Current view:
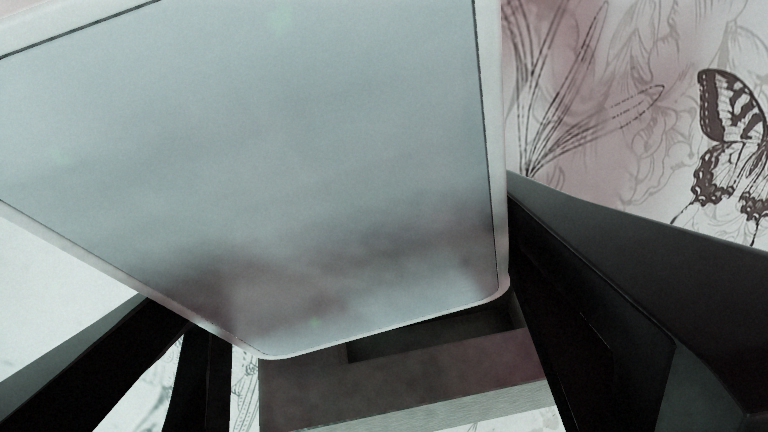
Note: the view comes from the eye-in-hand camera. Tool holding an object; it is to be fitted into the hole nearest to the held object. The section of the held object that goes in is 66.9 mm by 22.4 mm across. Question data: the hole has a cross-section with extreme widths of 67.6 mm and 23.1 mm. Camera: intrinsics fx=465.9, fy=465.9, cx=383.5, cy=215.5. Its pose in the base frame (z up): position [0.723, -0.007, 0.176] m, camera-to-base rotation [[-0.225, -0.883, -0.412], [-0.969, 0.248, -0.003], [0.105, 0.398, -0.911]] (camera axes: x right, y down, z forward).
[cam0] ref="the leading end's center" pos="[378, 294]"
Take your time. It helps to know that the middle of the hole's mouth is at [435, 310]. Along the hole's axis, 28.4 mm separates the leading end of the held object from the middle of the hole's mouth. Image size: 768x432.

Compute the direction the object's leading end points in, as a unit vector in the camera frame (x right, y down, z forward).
[0.24, 0.50, 0.83]
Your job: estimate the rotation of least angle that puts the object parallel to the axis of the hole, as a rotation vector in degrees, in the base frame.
[6, 3, -9]
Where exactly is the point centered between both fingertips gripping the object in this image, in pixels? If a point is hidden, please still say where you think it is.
[349, 237]
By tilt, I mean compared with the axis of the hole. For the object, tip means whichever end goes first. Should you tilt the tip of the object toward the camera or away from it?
toward
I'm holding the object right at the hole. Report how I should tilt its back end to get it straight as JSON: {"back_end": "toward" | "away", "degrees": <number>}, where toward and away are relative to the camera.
{"back_end": "away", "degrees": 5.0}
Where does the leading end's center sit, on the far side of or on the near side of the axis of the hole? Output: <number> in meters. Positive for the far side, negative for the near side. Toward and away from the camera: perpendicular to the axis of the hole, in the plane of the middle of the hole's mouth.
-0.0075
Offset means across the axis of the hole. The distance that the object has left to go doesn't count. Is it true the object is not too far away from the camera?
Yes
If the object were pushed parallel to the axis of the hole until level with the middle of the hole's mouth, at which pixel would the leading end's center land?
[384, 334]
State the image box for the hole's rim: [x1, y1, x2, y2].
[331, 262, 547, 365]
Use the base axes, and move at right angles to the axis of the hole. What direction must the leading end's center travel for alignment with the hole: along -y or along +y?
-y
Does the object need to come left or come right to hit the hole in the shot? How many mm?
Right, 17.0 mm
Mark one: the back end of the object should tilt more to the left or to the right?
right
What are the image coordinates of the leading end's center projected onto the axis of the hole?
[438, 267]
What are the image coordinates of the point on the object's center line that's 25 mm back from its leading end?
[351, 254]
